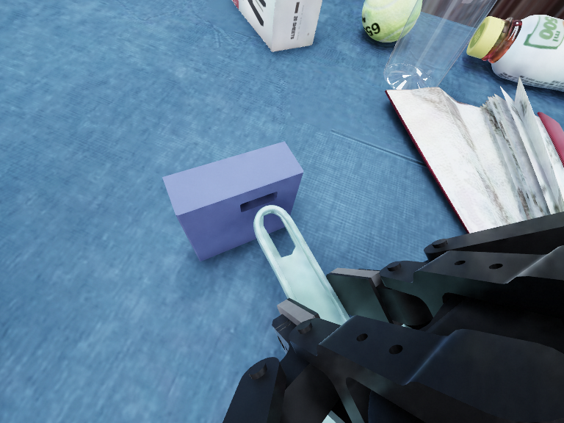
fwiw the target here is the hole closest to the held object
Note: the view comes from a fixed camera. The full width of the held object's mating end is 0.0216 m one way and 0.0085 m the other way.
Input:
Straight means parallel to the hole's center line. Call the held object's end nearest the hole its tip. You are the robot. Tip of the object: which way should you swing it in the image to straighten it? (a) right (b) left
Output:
a
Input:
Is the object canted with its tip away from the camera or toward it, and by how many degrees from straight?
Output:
Tip toward the camera, 13°
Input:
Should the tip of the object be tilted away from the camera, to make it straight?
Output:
Yes
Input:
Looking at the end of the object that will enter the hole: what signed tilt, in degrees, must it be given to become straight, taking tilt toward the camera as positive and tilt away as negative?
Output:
-13°
